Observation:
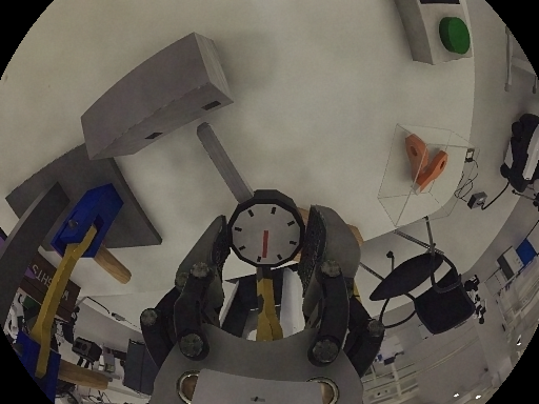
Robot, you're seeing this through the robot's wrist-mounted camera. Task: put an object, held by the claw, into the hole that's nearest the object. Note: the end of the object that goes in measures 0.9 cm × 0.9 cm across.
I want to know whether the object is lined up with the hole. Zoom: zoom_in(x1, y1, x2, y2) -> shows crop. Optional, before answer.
zoom_in(130, 80, 250, 200)
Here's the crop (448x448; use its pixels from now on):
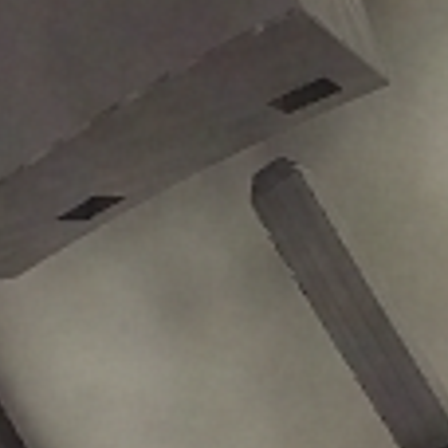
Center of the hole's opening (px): (305,96)
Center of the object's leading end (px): (270,167)
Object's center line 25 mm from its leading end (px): (353,304)
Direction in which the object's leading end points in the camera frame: [-0.50, -0.83, -0.25]
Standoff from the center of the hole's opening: 8.0 mm
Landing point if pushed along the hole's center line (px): (255,120)

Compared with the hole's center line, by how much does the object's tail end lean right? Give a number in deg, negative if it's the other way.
11

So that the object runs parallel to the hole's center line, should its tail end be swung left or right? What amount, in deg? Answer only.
11° left

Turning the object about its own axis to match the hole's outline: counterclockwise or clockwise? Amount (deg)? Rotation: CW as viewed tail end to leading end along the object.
Can't tell exactly from this view: probably between 3° clockwise and 29° counterclockwise. A closer look or another angle would help.

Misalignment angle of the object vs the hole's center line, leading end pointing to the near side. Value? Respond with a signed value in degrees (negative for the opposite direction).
0

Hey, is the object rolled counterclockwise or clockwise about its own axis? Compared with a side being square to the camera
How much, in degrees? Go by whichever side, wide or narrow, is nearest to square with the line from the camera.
Hard to tell from this view: somewhere between 4° clockwise and 27° counterclockwise. A closer look or another angle would help.

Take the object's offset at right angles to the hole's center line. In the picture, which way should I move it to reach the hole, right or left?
right

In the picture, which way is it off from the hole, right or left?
left
